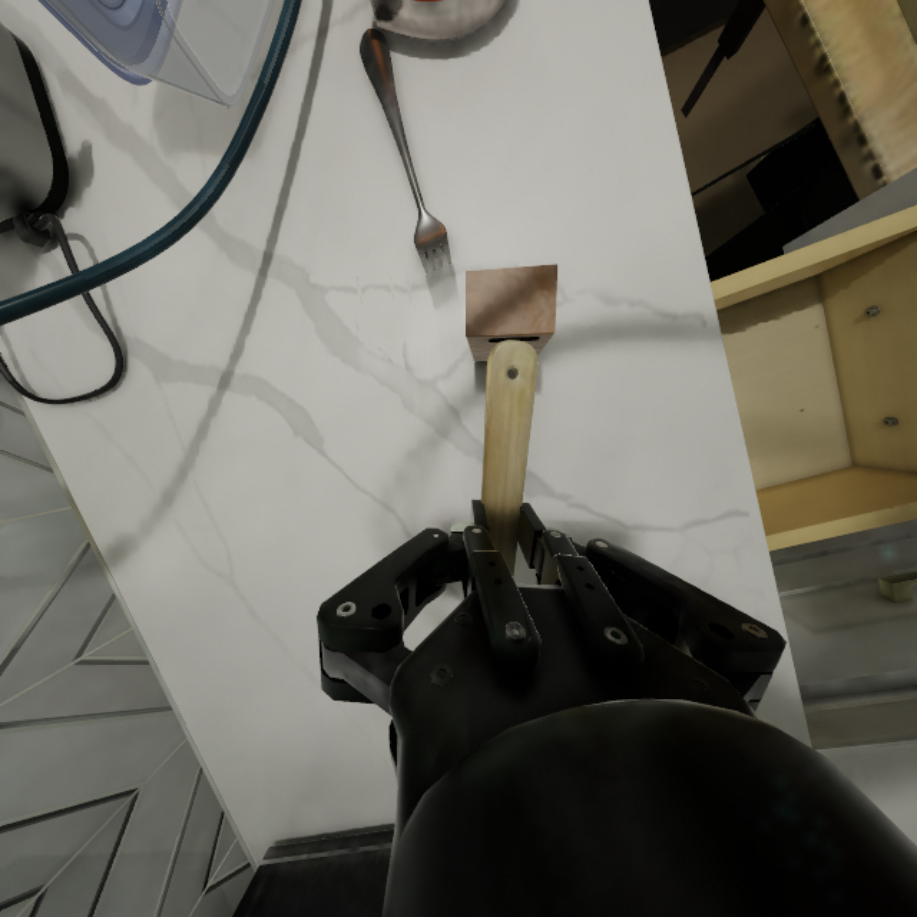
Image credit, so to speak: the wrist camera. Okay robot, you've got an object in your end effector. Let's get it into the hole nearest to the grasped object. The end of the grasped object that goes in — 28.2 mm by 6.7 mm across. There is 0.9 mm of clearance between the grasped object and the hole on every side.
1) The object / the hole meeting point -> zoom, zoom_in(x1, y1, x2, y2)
zoom_in(380, 270, 630, 520)
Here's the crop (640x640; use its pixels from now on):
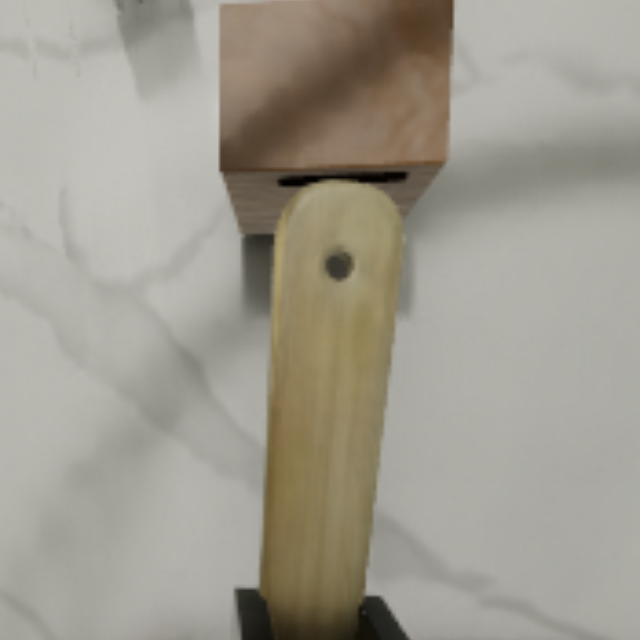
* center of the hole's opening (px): [341, 179]
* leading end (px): [344, 182]
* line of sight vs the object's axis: 75.3 degrees
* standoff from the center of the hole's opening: 3.9 mm
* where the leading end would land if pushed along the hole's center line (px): [344, 163]
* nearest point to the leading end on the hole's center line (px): [341, 196]
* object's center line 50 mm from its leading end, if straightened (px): [339, 413]
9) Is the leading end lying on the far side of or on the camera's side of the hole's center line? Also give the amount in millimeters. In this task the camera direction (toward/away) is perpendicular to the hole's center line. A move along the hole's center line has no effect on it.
Hard to tell from this view: probably between 20.0 mm to the camera's side and 7.0 mm to the camera's side. I'd look again from closer, or from another side.
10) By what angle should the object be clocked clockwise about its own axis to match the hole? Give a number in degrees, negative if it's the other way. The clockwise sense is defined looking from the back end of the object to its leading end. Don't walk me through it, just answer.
-8.0
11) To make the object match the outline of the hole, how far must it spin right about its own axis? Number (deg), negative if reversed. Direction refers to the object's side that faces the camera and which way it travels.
-8.0
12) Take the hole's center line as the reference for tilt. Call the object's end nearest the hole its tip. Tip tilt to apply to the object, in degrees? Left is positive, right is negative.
+4.1°
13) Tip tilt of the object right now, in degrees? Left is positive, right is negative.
-4.1°
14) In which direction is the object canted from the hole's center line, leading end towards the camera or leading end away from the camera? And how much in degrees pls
towards, 0.1 degrees
